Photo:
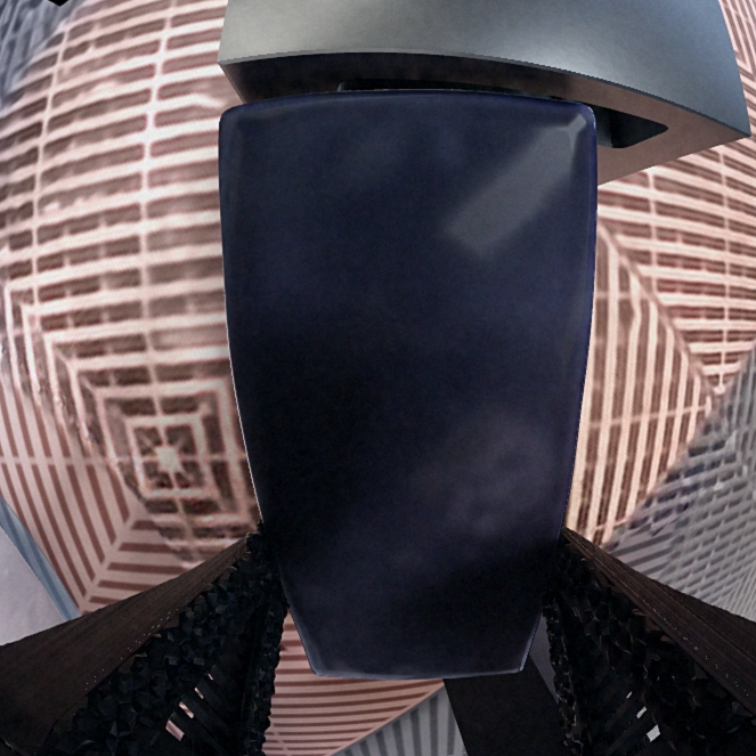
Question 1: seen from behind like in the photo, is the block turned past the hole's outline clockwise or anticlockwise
anticlockwise

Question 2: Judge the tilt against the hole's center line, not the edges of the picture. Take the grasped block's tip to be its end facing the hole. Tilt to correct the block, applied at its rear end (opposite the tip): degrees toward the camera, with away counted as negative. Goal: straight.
5.8°

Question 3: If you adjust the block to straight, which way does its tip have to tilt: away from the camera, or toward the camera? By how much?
Away from the camera, 5.8 degrees

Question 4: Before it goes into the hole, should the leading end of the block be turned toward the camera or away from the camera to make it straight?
away

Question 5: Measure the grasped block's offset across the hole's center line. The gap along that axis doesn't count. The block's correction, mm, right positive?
20.2 mm

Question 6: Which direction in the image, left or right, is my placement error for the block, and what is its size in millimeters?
Left, 20.2 mm

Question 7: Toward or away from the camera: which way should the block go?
Away from the camera

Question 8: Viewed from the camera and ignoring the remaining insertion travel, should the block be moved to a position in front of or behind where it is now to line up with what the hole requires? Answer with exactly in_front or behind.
behind
